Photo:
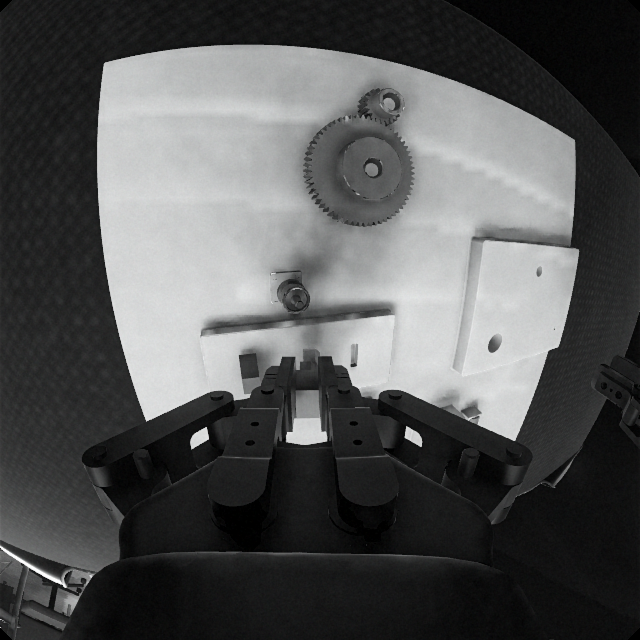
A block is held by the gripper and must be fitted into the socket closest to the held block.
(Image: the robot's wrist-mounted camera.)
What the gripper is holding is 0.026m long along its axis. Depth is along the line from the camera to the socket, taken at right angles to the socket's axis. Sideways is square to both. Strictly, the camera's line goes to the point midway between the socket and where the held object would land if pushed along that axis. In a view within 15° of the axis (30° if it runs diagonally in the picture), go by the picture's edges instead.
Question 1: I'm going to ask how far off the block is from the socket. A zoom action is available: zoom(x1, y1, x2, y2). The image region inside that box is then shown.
zoom(270, 320, 370, 420)
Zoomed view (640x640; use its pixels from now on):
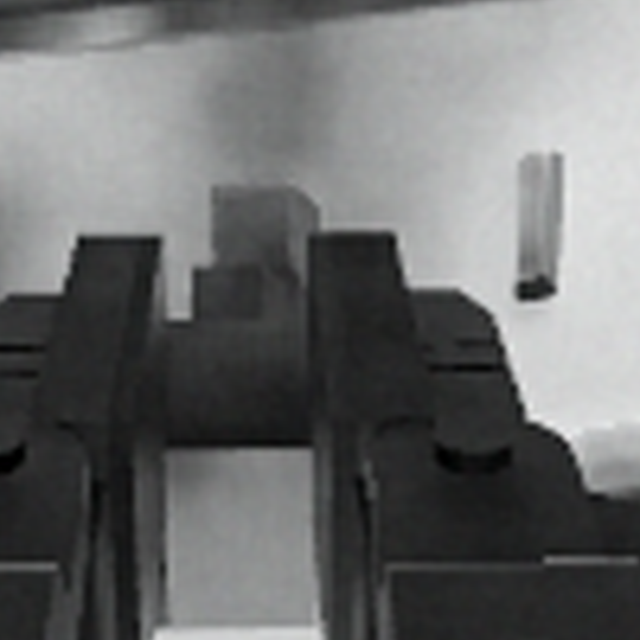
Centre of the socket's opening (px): [268, 269]
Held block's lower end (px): [241, 337]
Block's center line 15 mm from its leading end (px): [241, 450]
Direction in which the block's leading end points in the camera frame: [-0.03, -0.50, 0.86]
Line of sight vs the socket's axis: 32 degrees
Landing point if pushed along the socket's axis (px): [225, 303]

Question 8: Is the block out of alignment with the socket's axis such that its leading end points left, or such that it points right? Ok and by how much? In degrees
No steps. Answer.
16 degrees right

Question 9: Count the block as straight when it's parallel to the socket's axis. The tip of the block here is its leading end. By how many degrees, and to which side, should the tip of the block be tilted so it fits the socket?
16° to the left

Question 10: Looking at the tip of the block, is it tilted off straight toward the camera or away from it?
Toward

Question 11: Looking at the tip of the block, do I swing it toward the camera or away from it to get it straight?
Away

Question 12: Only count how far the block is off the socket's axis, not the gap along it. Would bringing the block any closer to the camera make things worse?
No

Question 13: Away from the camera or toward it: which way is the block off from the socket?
away

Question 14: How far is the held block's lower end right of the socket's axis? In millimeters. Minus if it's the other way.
-5.0
